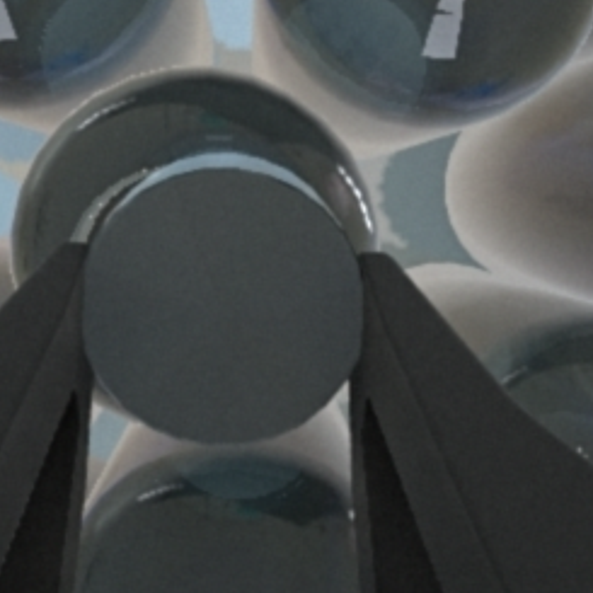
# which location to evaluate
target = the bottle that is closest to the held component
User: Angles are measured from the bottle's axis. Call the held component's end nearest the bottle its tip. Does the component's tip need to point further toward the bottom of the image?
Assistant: Yes
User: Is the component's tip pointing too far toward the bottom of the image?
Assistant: No
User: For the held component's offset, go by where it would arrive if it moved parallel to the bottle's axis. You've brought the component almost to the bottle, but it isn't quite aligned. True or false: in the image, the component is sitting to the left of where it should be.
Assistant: False
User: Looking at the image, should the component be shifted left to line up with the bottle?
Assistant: Yes
